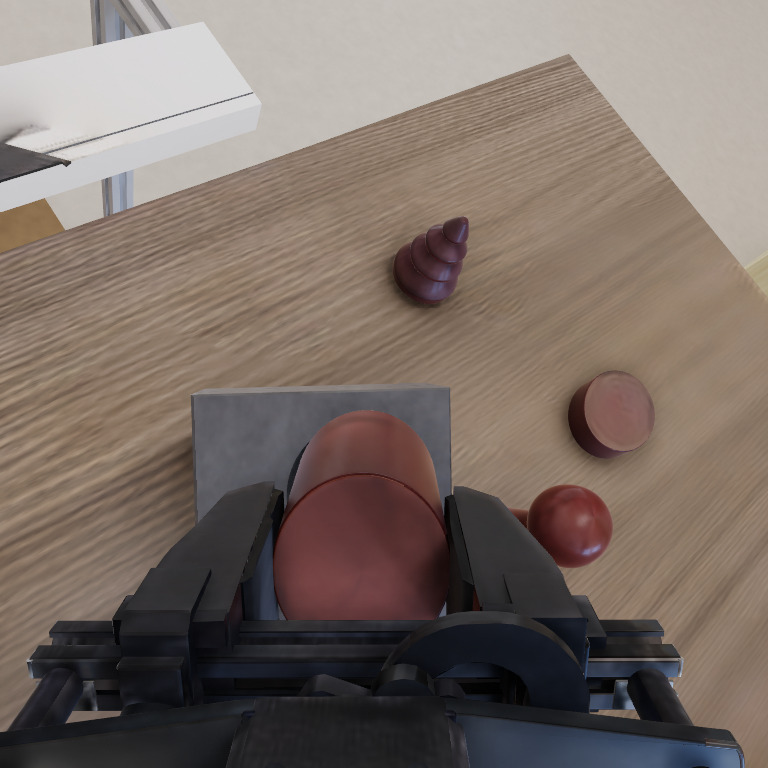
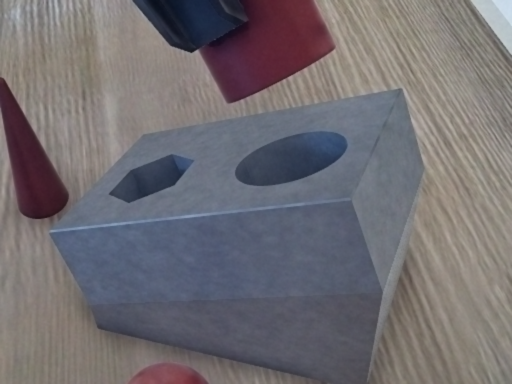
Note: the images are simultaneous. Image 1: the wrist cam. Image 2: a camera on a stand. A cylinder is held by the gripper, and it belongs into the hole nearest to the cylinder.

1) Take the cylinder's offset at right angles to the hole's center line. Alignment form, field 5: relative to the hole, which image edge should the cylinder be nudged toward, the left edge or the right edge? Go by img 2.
Left edge
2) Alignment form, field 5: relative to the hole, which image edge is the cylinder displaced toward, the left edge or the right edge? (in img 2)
Right edge
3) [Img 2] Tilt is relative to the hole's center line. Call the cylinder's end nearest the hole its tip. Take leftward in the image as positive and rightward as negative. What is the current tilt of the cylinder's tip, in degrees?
-8°
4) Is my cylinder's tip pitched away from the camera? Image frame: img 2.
No.
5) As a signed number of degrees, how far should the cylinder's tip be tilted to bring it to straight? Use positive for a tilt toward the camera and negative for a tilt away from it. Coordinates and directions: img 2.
-13°
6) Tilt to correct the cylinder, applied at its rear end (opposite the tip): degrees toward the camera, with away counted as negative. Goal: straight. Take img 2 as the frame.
13°
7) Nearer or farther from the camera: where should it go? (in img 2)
farther
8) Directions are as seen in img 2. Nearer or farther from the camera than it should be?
nearer
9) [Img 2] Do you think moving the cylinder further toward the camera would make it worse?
Yes
